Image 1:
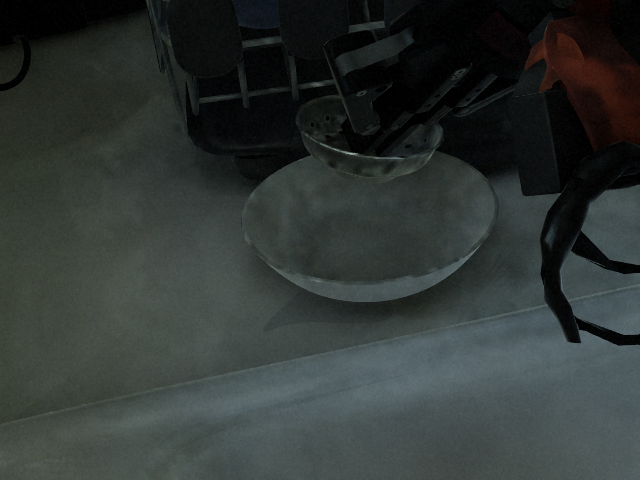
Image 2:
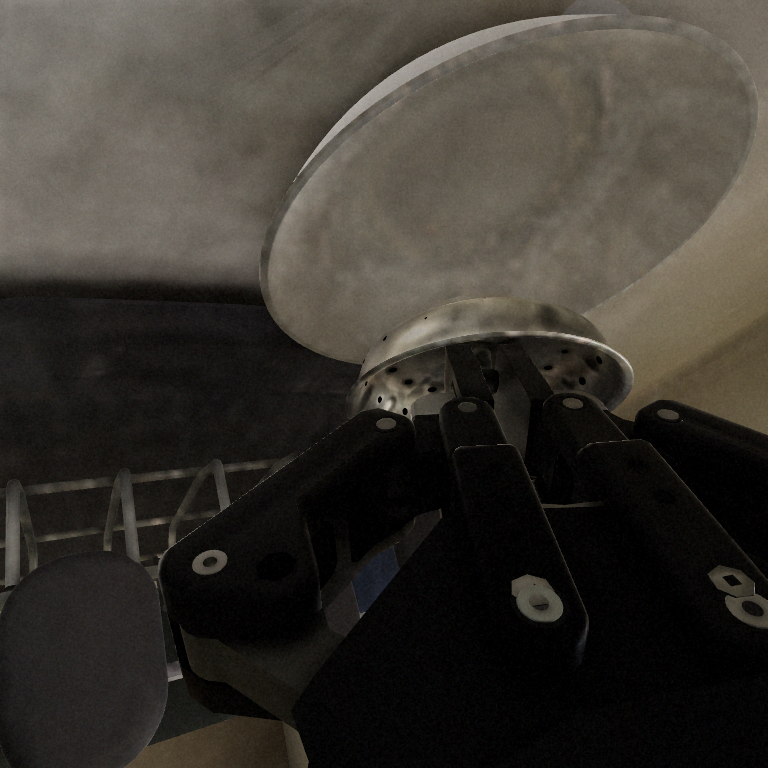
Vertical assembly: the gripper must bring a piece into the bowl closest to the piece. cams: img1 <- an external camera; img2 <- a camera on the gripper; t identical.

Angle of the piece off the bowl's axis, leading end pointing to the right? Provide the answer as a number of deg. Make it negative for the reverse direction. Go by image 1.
-12
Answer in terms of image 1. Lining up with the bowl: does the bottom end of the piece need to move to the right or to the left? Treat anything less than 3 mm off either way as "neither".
neither
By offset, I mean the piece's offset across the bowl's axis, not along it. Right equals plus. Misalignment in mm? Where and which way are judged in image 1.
-1.2 mm
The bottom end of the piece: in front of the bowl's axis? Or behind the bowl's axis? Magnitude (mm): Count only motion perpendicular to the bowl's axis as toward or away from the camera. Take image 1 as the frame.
behind, 19.6 mm
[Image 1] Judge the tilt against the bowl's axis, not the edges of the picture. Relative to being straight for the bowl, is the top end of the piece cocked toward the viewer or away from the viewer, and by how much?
Away from the viewer, 4°
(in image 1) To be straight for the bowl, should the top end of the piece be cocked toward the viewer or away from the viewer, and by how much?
Toward the viewer, 4°
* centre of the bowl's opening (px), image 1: [369, 207]
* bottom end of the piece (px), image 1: [363, 167]
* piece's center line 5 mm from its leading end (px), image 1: [364, 158]
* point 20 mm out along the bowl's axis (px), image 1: [366, 175]
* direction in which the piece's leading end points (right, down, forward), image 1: [-0.11, 0.86, 0.50]
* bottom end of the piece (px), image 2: [474, 329]
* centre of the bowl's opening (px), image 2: [499, 251]
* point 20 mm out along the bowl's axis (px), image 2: [522, 310]
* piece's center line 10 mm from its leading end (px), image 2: [478, 358]
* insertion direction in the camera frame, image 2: [-0.25, -0.89, 0.38]
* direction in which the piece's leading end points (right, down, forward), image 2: [-0.04, -0.90, 0.44]
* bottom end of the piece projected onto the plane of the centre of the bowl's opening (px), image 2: [460, 290]
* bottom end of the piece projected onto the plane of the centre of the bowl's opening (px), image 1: [365, 188]
